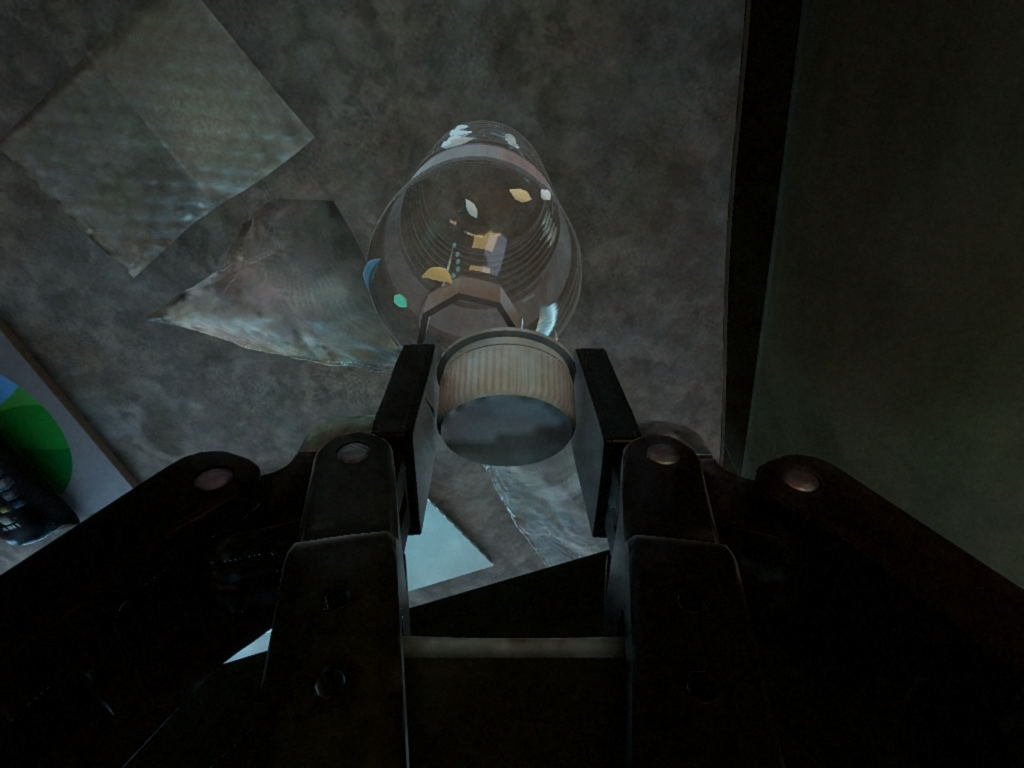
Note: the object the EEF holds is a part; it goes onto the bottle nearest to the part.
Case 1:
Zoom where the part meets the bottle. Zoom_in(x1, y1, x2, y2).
zoom_in(330, 220, 630, 520)
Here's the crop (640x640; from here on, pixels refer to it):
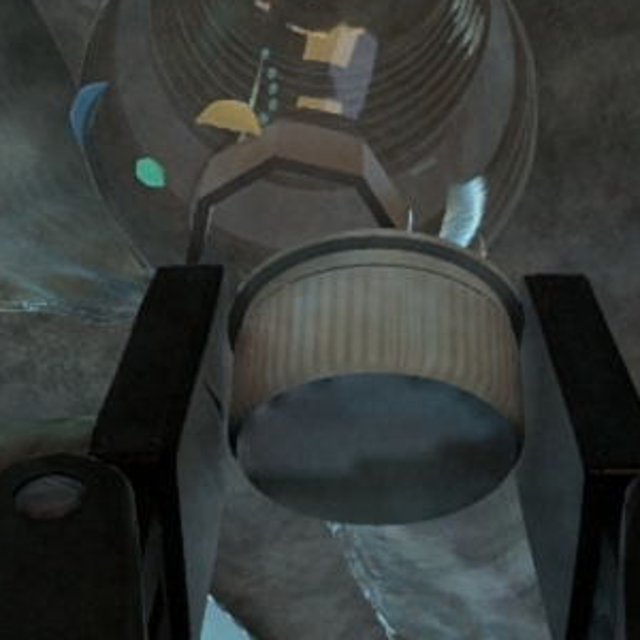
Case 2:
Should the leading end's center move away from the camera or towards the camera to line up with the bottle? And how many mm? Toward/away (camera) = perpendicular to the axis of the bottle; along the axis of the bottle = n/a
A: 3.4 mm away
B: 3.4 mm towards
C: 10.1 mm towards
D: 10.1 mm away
B
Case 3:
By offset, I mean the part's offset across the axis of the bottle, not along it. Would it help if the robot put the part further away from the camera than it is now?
No
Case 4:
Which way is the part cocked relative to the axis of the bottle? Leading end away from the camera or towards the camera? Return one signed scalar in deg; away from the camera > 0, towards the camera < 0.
-22
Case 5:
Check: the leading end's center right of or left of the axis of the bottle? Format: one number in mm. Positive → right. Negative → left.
8.9
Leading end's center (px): (376, 329)
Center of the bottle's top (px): (295, 262)
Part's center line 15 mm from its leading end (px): (376, 450)
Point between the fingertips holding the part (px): (375, 352)
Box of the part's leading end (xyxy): [228, 226, 525, 413]
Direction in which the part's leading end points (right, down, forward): [0.00, -0.79, 0.62]
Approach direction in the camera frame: [-0.02, -0.50, 0.87]
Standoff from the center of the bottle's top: 7.9 mm
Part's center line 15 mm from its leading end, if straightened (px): (378, 407)
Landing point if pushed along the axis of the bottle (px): (375, 294)
